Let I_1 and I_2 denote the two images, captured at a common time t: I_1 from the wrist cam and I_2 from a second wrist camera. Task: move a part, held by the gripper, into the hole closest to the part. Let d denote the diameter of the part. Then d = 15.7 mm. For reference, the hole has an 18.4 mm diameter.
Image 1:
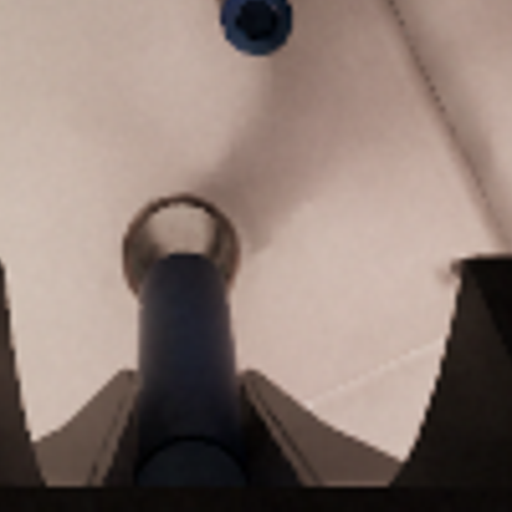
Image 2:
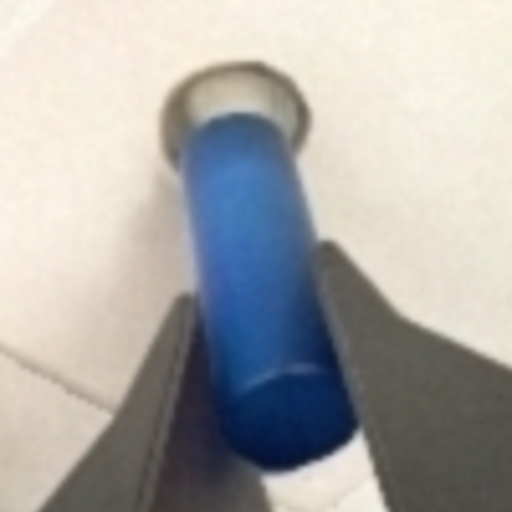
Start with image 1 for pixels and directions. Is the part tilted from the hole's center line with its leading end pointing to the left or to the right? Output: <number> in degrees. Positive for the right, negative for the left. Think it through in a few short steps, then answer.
Leading end at [184, 296]
30 mm back along its center line: [188, 405]
If it were straight, that would be at [189, 403]
The difference has a component of 1.2 px to the left
At about 6.95 px/mm, that's 1.2 / 6.95 = 0.2 mm
Its tail end leans asin(0.2 / 30) = 0° that way
=> 0
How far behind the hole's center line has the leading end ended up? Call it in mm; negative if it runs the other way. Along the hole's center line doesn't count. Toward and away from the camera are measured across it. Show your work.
Image 1: leading end at [184, 296], hole at [181, 256]
Image 2: leading end at [236, 159], hole at [232, 127]
Let g be the gap along the axis, d the offset away from image 1's camera, and s the offset to the right in image 1
s ≈ 0.1 mm
In image 1 it looks 6.1 mm out along the axis: 0.41 g + 0.91 d = 6.1
In image 2 it looks 4.4 mm out along the axis: 0.55 g - 0.81 d + 0.2 s = 4.4
Solving: g = 10.7 mm, d = 1.9 mm
=> 1.9
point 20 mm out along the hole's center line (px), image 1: [184, 313]
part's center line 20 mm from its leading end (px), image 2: [256, 249]
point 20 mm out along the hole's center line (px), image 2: [251, 209]
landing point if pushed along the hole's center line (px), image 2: [227, 117]
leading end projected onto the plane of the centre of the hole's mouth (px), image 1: [182, 267]
